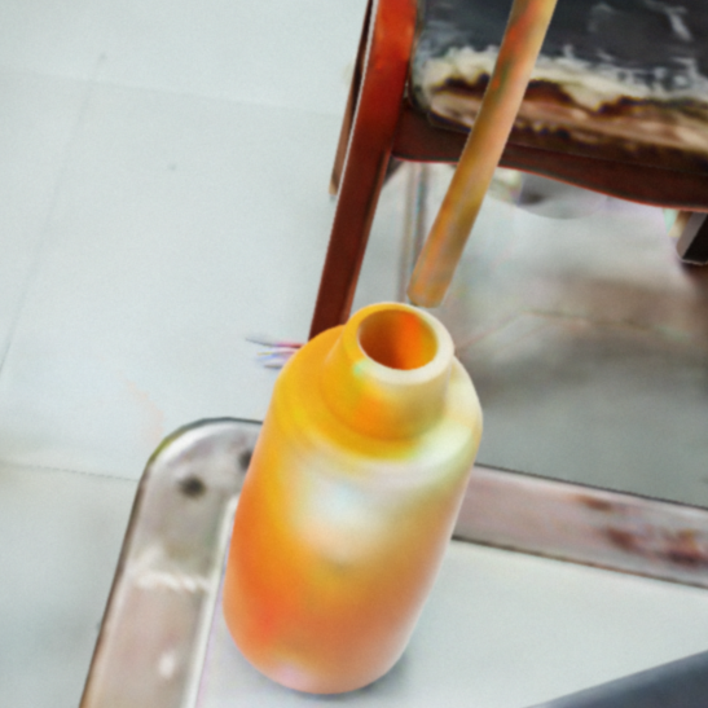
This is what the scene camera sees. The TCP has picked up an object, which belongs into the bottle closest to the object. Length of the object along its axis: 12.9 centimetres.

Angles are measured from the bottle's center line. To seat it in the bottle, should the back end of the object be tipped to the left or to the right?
left
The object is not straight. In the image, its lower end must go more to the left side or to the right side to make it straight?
right
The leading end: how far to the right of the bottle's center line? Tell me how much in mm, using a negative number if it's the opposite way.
2.1
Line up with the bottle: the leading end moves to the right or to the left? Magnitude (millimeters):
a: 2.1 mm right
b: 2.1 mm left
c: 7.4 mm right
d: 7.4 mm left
b
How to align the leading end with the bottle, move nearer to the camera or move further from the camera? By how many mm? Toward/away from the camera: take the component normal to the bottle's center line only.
0.6 mm further
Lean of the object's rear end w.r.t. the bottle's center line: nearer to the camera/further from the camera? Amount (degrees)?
0 degrees
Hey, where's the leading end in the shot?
(424,298)
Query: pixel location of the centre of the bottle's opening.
(398,339)
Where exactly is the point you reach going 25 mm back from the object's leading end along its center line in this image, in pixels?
(462,191)
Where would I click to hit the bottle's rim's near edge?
(389,368)
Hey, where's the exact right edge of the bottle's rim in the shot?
(437,352)
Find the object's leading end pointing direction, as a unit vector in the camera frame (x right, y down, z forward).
[-0.12, 0.67, 0.74]
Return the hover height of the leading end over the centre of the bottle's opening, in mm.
12.6
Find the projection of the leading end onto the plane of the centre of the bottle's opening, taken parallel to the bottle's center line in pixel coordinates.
(409,345)
